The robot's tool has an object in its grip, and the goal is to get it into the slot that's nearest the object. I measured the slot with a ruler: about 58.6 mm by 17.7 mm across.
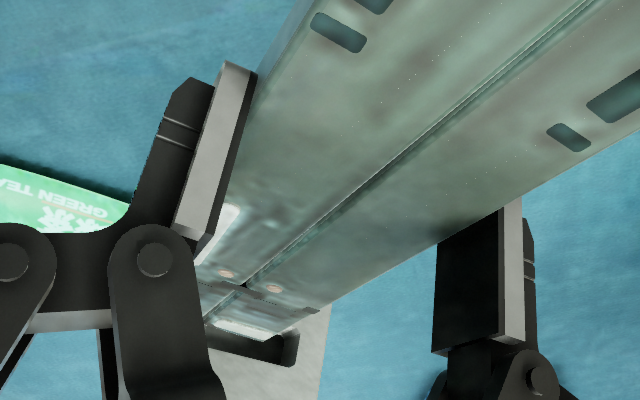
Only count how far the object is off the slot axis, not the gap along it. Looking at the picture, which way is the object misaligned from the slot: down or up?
Up
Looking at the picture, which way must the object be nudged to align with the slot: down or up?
Down
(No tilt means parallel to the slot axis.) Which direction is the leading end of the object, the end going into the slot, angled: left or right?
left
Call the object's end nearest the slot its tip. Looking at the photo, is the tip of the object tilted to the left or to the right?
To the left.
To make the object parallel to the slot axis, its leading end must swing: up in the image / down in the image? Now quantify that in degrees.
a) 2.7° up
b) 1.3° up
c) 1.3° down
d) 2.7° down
a
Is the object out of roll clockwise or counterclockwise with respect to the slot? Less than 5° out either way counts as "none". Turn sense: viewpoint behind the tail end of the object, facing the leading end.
none
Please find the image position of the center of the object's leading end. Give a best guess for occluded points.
(202, 307)
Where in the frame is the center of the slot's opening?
(234, 332)
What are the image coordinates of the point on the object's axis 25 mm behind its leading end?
(220, 290)
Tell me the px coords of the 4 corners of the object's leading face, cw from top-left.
(140, 269), (269, 309), (261, 343), (128, 304)
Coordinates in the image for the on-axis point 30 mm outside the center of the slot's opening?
(256, 319)
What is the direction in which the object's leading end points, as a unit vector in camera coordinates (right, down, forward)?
[-0.44, 0.39, 0.81]
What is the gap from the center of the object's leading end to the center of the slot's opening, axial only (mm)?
7
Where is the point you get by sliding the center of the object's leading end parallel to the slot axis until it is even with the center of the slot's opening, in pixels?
(198, 310)
